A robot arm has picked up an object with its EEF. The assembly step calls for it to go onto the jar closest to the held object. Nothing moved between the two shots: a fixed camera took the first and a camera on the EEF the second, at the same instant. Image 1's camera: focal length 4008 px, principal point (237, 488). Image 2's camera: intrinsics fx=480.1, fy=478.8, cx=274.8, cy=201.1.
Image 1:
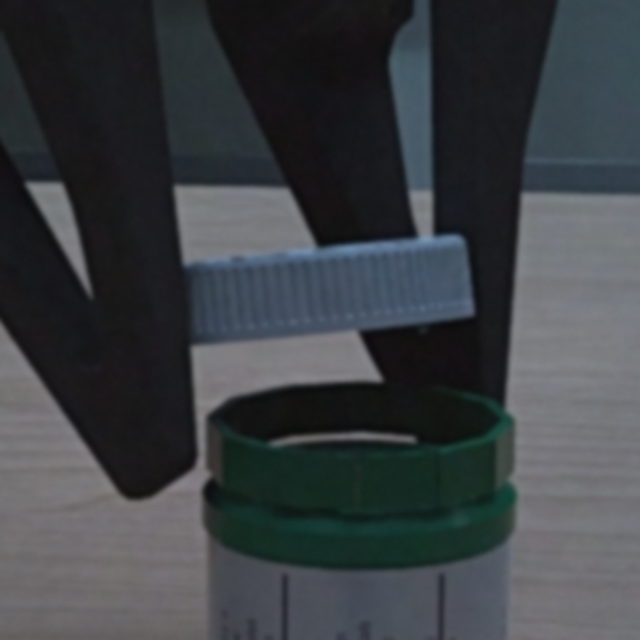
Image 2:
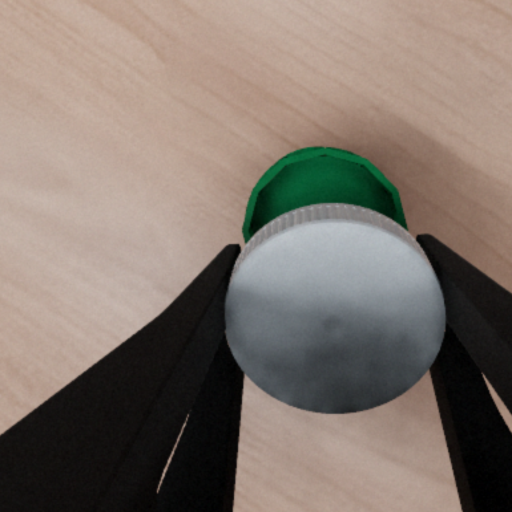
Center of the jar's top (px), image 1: (360, 416)
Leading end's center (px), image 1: (298, 331)
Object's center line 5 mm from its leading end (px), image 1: (294, 289)
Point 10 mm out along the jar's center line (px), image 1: (360, 331)
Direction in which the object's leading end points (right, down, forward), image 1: [0.10, 0.99, 0.06]
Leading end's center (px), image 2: (330, 300)
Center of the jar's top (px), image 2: (324, 231)
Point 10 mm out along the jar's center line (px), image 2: (326, 239)
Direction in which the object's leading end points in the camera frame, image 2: [0.06, -0.31, 0.95]
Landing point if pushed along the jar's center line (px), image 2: (328, 289)
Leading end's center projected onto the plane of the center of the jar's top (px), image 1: (298, 393)

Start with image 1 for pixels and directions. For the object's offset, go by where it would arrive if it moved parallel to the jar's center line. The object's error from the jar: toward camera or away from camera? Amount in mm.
Away from camera, 11 mm.

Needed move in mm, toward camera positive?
11 mm

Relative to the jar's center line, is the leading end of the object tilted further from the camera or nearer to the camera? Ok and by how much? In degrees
12 degrees nearer

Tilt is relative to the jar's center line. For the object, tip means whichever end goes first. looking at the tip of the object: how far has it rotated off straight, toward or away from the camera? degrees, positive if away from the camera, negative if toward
-12°

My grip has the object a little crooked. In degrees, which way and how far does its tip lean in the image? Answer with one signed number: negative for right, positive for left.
-6°

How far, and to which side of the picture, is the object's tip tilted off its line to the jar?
6° to the right

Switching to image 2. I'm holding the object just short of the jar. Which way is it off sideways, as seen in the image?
Right.

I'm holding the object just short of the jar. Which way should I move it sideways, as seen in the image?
Left.
